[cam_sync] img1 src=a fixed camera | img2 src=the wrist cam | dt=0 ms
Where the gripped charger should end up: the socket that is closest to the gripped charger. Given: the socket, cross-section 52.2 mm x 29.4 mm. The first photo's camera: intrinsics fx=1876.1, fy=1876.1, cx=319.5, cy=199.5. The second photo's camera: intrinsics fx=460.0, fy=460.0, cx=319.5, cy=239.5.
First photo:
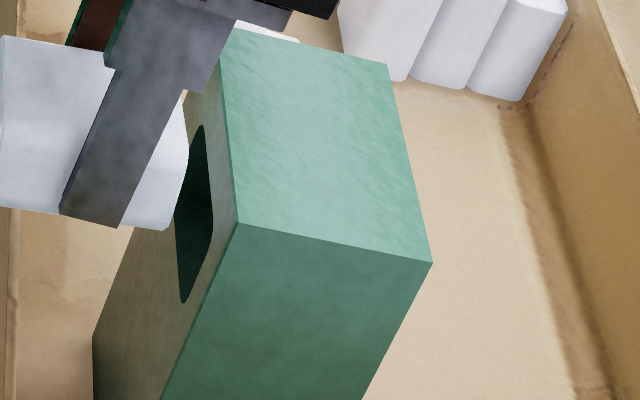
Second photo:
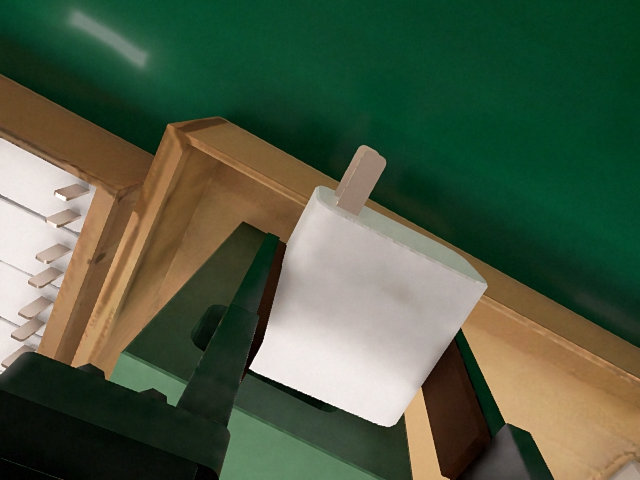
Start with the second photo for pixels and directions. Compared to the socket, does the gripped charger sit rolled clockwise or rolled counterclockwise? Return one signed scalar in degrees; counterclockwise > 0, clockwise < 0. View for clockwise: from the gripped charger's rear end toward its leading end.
5

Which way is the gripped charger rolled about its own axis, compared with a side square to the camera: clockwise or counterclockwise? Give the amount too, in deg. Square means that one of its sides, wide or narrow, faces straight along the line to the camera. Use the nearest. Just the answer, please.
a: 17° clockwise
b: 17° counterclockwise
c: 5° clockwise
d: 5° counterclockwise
b

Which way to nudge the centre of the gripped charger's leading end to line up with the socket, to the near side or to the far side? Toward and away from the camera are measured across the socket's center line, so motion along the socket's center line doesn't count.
far side

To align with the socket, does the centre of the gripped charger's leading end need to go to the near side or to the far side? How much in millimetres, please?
far side, 8 mm

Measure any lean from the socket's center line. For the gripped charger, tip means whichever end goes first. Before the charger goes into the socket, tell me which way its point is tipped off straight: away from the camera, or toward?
Toward

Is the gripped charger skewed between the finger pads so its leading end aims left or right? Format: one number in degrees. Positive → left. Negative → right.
1

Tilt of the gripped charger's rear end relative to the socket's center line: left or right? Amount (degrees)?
left, 1°

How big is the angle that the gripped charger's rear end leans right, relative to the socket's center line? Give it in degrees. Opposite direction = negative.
-1
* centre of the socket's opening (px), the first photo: (192, 212)
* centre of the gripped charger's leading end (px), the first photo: (170, 146)
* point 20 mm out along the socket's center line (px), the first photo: (122, 197)
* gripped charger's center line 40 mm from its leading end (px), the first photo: (28, 122)
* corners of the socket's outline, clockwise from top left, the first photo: (202, 114), (215, 234), (181, 314), (171, 192)
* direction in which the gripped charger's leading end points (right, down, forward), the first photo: [0.95, 0.15, 0.28]
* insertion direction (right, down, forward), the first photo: [0.93, 0.20, 0.30]
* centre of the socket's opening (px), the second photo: (271, 354)
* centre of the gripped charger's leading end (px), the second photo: (317, 371)
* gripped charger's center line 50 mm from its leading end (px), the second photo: (400, 230)
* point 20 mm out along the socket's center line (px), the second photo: (299, 306)
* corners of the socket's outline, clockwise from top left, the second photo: (214, 299), (343, 364), (339, 419), (183, 341)
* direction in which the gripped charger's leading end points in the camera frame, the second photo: [-0.46, 0.85, 0.26]
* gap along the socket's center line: 9 mm
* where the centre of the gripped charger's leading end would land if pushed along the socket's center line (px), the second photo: (304, 392)
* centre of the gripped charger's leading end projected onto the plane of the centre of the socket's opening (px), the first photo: (200, 153)

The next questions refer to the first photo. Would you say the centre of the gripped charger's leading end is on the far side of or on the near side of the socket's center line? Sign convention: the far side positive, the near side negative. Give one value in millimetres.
5

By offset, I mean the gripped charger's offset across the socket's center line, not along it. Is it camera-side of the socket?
No.
